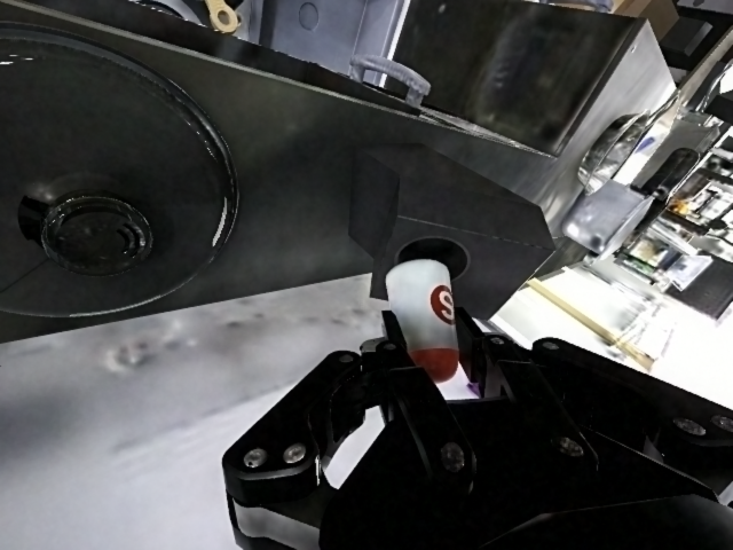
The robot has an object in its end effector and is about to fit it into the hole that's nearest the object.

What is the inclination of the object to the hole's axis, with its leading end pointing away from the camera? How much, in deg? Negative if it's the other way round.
-14
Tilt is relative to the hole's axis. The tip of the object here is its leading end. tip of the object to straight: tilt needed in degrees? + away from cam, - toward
+14°
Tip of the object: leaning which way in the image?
Left
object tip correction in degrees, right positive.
8
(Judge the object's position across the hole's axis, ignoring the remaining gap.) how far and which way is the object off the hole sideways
9 mm left
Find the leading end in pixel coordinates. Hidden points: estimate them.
[416, 272]
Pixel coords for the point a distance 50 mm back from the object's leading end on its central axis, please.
[429, 363]
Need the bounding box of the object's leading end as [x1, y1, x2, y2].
[386, 257, 446, 284]
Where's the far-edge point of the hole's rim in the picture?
[431, 284]
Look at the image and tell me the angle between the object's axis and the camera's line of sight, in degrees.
64°
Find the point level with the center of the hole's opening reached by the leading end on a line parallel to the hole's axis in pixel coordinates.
[416, 262]
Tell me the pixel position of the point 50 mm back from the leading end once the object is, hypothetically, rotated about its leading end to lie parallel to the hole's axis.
[415, 355]
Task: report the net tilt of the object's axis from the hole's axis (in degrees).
16°
